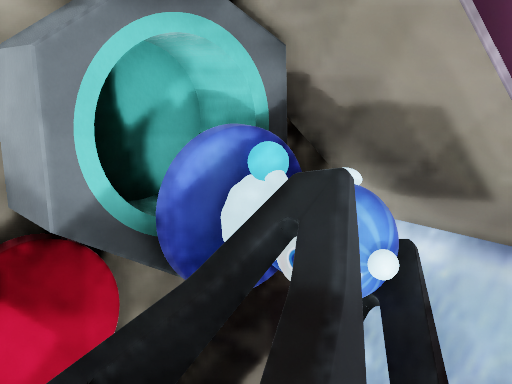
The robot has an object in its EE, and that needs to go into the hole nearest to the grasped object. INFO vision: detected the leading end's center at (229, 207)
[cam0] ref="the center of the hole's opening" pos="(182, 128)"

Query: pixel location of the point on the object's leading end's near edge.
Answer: (157, 194)

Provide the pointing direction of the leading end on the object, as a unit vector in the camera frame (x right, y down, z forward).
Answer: [-0.61, -0.16, 0.77]

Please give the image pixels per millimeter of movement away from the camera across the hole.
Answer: 3.4

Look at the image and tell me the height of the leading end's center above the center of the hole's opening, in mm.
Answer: 2.3 mm

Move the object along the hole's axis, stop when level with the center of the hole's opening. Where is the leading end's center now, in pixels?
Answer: (224, 205)

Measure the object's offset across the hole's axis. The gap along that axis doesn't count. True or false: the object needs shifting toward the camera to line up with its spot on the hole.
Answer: True

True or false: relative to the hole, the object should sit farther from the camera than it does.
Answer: False
